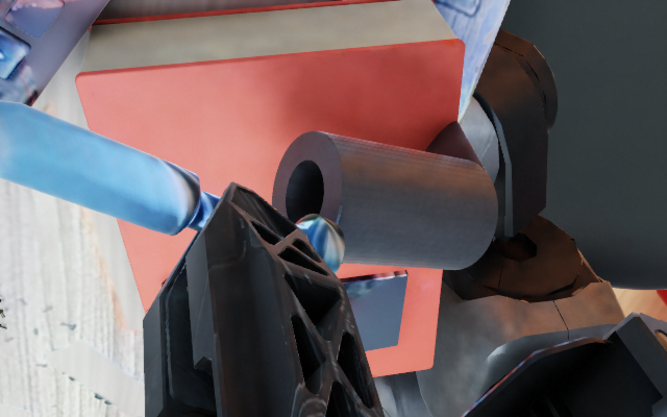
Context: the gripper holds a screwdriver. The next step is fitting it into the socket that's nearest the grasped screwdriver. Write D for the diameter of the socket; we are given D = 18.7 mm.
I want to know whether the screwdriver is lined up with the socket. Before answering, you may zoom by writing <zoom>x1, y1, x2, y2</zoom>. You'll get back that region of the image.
<zoom>30, 27, 420, 417</zoom>
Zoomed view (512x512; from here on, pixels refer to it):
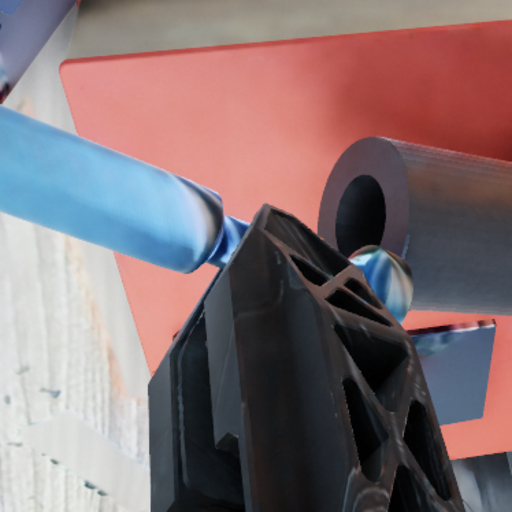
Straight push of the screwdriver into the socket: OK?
No. Tilt the screwdriver's rear end 14° down in the image and 2° farther from the camera, pivoting on its leading end. Shift the screwdriver 14.8 mm up in the image and 14.5 mm farther from the camera. Then push it straight in.
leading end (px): (381, 300)
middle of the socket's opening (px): (359, 220)
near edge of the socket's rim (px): (385, 221)
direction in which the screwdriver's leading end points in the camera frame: [0.74, 0.33, 0.58]
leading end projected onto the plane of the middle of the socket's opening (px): (393, 301)
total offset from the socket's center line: 20.7 mm
